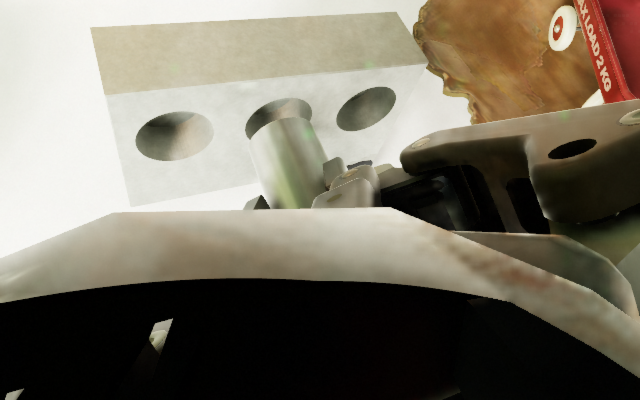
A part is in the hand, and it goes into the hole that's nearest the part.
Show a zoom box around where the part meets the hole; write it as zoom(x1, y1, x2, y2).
zoom(180, 60, 400, 280)
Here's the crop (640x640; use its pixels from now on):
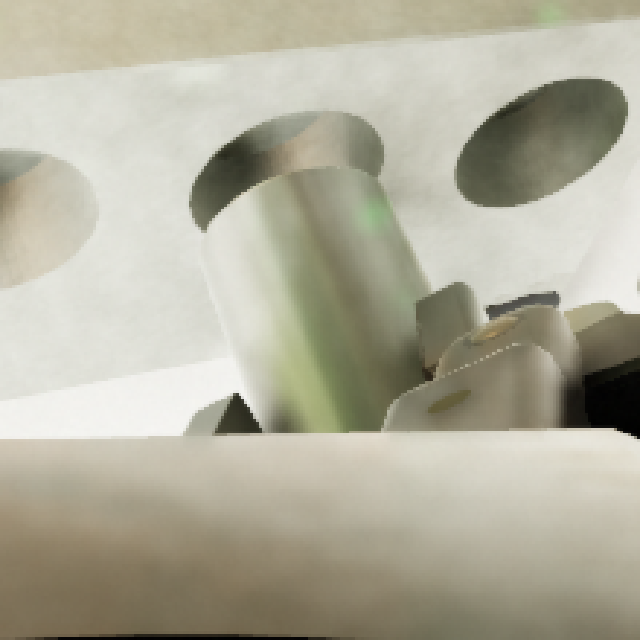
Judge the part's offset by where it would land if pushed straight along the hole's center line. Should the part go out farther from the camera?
Yes
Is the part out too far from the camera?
No
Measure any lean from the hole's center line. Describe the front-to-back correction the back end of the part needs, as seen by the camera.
Leaning toward the camera
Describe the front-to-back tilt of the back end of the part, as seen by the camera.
Leaning away from the camera
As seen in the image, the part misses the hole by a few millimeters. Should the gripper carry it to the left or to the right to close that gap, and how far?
To the right, 1.8 mm
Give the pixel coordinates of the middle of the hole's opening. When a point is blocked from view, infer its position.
(288, 182)
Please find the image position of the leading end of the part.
(293, 228)
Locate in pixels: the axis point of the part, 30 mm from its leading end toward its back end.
(372, 419)
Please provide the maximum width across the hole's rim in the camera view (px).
205 px
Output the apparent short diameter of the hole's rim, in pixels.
121 px
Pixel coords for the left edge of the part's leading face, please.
(200, 266)
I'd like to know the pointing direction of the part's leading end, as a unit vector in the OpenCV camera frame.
[-0.36, -0.85, 0.39]
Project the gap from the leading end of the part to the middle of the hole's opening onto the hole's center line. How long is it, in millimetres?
12.3 mm
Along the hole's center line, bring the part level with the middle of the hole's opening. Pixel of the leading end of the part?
(264, 158)
